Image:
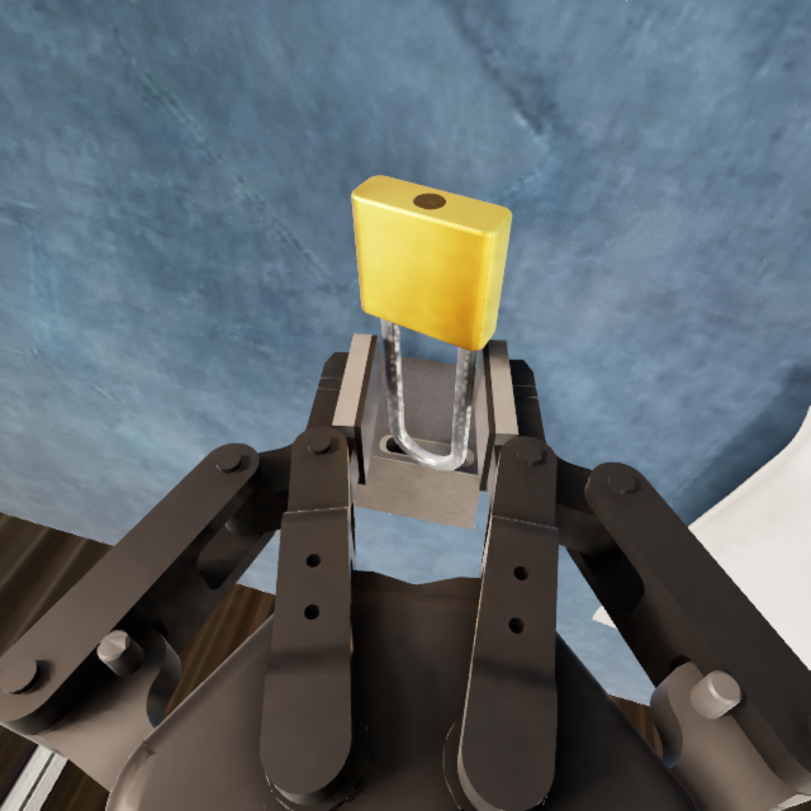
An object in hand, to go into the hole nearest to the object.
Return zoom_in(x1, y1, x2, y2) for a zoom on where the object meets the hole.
zoom_in(220, 160, 640, 580)
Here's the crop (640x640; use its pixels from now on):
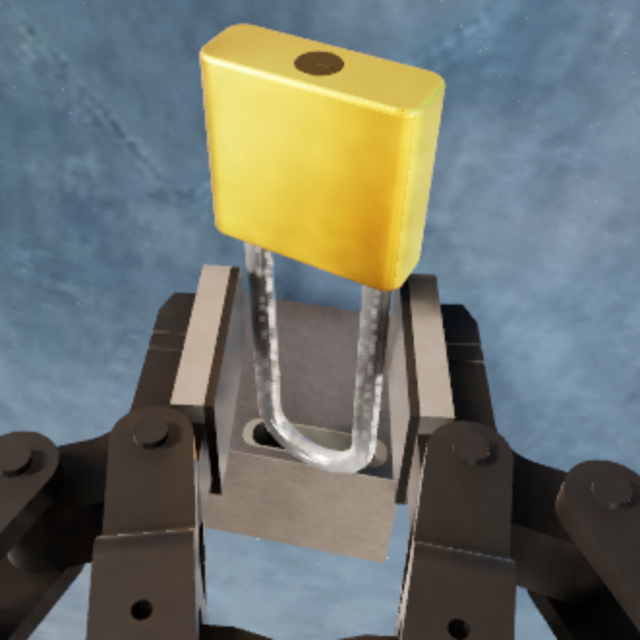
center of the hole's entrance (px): (314, 441)
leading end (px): (315, 461)
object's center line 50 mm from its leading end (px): (319, 308)
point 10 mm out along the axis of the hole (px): (316, 415)
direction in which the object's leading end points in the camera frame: [0.01, 0.66, 0.75]
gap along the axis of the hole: 2 mm
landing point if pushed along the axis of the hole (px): (314, 467)
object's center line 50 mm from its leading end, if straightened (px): (325, 305)
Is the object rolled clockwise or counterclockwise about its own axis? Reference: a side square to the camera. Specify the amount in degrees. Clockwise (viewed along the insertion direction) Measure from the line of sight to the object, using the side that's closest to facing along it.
clockwise, 27.0°
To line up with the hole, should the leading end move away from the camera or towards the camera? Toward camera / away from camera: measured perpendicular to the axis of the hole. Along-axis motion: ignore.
away
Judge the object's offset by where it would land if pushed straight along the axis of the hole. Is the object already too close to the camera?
Yes
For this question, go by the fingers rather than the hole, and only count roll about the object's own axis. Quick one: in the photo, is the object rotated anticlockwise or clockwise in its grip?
It's rotated clockwise in its grip.
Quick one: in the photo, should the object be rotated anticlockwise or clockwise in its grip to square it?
It should be rotated anticlockwise in its grip.
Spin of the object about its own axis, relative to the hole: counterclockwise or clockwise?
clockwise
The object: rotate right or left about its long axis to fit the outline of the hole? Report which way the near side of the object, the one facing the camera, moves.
right
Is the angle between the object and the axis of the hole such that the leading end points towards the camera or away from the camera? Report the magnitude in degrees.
away, 0.9°
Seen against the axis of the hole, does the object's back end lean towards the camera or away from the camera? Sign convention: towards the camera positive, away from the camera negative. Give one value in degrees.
0.9
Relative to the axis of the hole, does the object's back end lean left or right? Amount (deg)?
left, 1.1°
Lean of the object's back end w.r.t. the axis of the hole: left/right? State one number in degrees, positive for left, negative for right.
1.1
